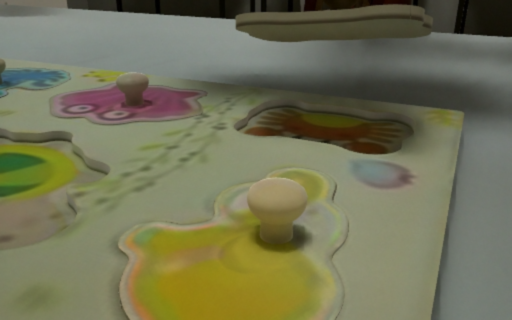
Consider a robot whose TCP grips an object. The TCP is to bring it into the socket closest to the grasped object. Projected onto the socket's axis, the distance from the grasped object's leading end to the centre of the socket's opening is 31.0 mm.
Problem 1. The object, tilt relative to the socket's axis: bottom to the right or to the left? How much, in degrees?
Right, 2°
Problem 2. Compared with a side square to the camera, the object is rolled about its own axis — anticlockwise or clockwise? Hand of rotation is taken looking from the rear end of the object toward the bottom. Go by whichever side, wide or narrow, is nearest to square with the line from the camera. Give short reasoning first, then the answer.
Across its bottom, its midline runs from (249, 35) to (431, 28)
Square to the camera, that would run from (243, 32) to (429, 31)
So it's rolled about 14° clockwise
Answer: Clockwise
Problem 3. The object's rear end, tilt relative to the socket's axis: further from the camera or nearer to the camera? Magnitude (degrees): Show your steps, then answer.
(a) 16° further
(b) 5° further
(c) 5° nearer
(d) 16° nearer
If it were straight, the object would be seen about 82° from end-on
It's seen about 98° from end-on
Its rear end leans 98 - 82 = 16° further from the camera, so its bottom points nearer to the camera
Answer: a
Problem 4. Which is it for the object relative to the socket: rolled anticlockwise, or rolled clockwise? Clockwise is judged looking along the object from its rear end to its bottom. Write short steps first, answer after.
Across its bottom, its midline runs from (249, 35) to (431, 28)
Matched to the socket, that would run from (251, 36) to (430, 27)
So it's rolled about 3° anticlockwise
Answer: Anticlockwise
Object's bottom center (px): (333, 32)
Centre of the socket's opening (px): (324, 122)
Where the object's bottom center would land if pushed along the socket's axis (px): (327, 122)
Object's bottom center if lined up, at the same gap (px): (330, 32)
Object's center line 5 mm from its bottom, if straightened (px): (334, 16)
